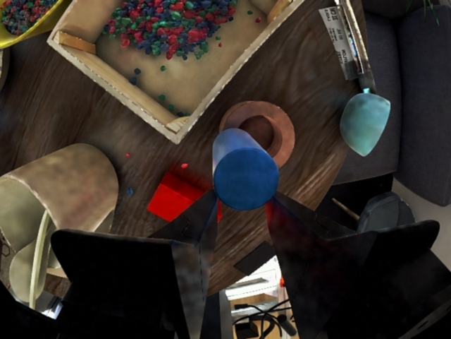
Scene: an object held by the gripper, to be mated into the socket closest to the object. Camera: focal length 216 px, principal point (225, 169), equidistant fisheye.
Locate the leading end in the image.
(233, 149)
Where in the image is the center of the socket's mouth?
(259, 139)
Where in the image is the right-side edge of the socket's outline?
(282, 139)
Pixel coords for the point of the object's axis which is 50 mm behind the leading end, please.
(244, 173)
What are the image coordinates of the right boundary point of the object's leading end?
(254, 148)
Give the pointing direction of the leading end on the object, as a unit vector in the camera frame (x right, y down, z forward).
[-0.06, -0.32, 0.95]
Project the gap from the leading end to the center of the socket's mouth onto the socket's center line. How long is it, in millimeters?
Can't tell exactly at this size: roughly 0 to 13 mm. A closer look would help.
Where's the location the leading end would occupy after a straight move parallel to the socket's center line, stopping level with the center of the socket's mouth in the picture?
(233, 147)
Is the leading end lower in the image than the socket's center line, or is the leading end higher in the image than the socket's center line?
Lower
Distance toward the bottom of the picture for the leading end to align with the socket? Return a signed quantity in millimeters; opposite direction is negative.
-6.0
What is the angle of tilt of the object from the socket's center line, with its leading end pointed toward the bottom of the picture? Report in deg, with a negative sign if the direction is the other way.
-1
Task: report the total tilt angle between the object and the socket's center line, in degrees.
1 deg
